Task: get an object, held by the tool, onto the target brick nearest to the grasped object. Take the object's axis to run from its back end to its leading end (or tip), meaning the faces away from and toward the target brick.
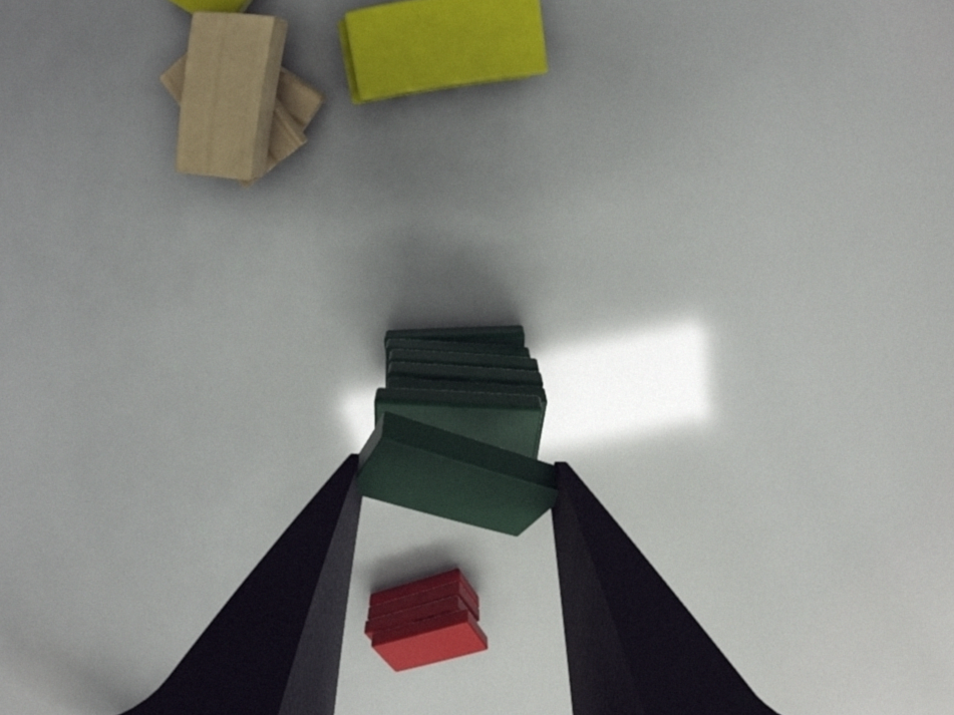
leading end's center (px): [457, 467]
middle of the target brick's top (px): [455, 439]
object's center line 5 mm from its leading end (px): [457, 486]
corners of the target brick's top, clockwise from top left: [372, 399], [544, 408], [532, 476], [373, 468]
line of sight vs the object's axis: 54°
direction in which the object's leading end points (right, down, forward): [-0.03, -0.78, 0.63]
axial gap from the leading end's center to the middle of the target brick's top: 23.0 mm
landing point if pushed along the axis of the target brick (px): [457, 409]
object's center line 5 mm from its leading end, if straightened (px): [457, 481]

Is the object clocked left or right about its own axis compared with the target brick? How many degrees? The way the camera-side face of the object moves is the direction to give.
right, 23°

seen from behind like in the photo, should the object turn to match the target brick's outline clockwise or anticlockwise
anticlockwise

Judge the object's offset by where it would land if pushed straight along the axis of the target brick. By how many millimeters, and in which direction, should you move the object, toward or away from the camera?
9.2 mm away from the camera

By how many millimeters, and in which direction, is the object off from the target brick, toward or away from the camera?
9.2 mm toward the camera

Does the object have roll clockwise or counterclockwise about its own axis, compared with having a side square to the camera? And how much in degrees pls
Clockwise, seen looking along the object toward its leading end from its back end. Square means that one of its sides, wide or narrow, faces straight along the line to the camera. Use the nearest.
clockwise, 26°

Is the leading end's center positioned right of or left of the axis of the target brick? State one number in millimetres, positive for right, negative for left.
0.4

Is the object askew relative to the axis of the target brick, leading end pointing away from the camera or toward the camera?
toward

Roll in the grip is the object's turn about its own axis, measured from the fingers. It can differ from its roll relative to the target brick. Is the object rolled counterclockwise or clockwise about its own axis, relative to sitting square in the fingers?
clockwise
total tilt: 16°
